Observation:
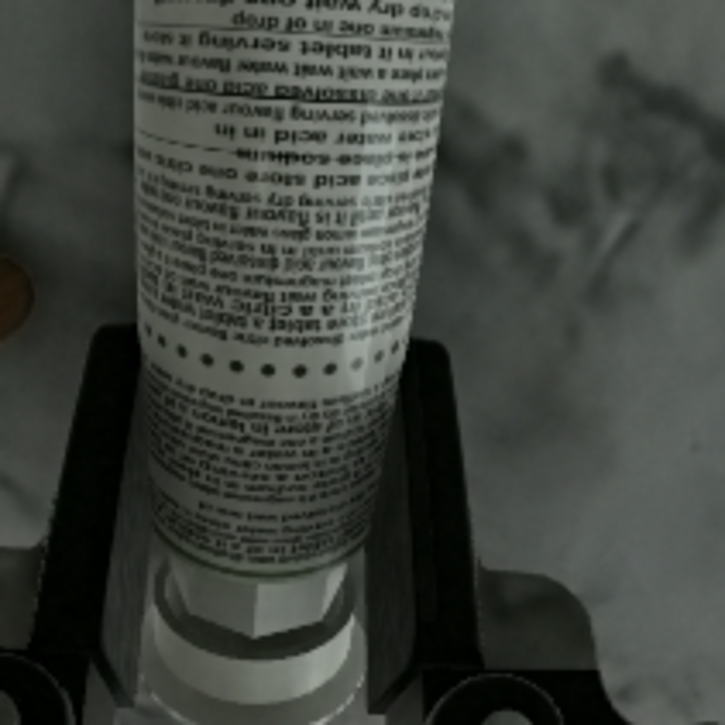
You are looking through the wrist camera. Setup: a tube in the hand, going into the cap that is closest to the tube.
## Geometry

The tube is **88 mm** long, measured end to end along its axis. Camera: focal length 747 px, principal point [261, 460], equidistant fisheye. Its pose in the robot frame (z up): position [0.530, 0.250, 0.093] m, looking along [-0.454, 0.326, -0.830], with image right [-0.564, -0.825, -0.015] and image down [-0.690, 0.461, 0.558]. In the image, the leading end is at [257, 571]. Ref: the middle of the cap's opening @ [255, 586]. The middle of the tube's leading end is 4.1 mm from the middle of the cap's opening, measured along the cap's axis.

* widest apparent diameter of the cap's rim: 177 px
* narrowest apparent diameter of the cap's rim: 118 px
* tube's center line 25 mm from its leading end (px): [267, 416]
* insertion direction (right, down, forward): [-0.05, 0.85, 0.53]
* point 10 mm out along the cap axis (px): [258, 530]
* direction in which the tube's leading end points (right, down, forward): [-0.05, 0.81, 0.59]
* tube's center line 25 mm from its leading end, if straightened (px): [266, 408]
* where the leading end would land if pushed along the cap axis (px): [256, 594]
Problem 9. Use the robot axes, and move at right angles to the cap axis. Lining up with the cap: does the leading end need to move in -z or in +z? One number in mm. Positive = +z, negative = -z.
-1.6
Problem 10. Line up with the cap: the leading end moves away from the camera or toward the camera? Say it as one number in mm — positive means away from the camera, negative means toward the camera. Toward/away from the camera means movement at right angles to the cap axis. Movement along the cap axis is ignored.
1.6
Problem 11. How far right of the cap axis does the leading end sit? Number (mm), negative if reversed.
0.2
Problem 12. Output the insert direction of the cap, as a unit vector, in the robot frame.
[-0.80, 0.60, 0.04]
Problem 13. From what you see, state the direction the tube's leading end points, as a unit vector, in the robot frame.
[-0.79, 0.61, -0.04]
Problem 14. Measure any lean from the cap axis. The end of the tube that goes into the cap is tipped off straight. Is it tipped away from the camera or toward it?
away
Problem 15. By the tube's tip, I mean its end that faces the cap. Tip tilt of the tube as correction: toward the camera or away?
As correction, the tip should be tilted 4° toward the camera.
